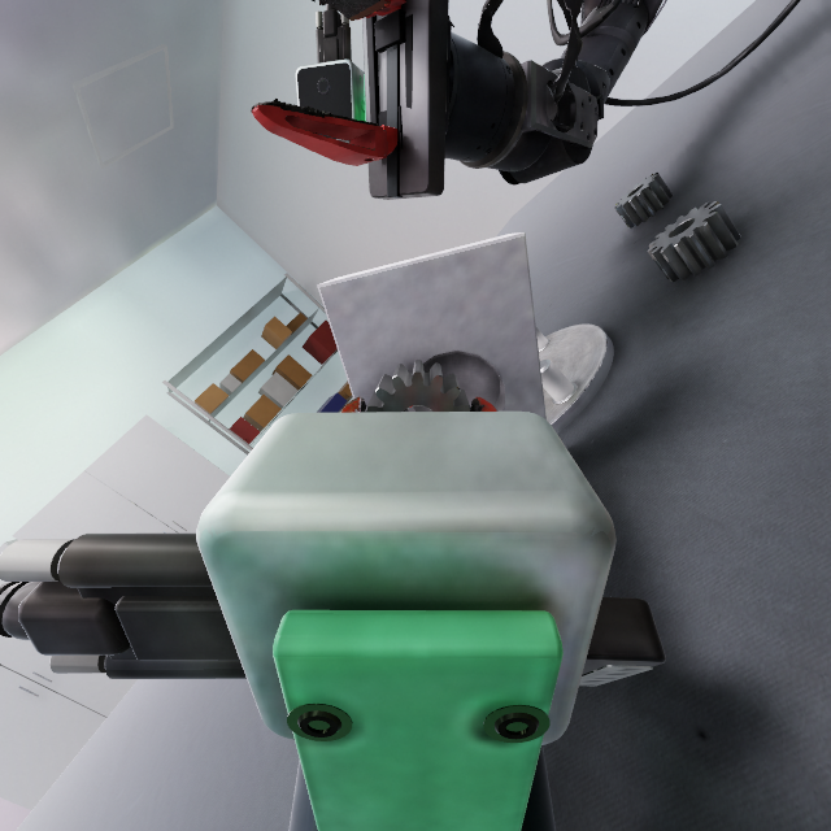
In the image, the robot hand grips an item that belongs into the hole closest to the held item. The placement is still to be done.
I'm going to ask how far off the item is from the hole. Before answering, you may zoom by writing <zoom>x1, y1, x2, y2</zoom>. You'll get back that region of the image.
<zoom>330, 270, 580, 520</zoom>
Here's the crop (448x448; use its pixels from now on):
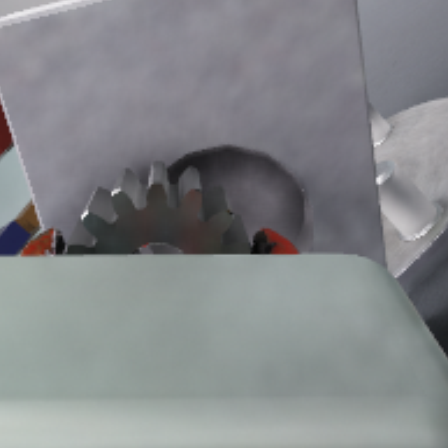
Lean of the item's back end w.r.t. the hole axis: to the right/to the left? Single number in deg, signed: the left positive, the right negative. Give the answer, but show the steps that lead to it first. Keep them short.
Leading end at (160, 244)
10 mm back along its center line: (159, 256)
If it were straight, that would be at (158, 260)
The difference has a component of 0.9 px to the right
At about 4.17 px/mm, that's 0.9 / 4.17 = 0.2 mm
Its back end leans asin(0.2 / 10) = 1° that way, so its leading end points to the left
Answer: -1
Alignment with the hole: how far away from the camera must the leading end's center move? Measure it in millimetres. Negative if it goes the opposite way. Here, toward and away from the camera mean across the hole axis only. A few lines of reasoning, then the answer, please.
Leading end at (160, 244), hole at (224, 232)
Gap along the axis ≈ 4.3 mm
Pushed straight in, it lands at (160, 237)
Its miss has a component of 3.6 px further from the camera
Scale that way ≈ 3.62 px/mm
Offset = 3.6 / 3.62 = 1.0 mm
Answer: -1.0
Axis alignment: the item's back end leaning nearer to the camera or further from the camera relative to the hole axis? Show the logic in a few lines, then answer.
If it were straight, the item would be seen about 23° from end-on
It's seen about 17° from end-on
Its back end leans 23 - 17 = 6° nearer to the camera, so its leading end points further from the camera
Answer: nearer
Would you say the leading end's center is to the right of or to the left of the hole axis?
left
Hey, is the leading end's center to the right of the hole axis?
no
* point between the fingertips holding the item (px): (161, 247)
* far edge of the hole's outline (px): (224, 311)
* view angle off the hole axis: 22°
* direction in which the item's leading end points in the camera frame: [0.03, -0.31, 0.95]
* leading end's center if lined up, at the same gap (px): (225, 239)
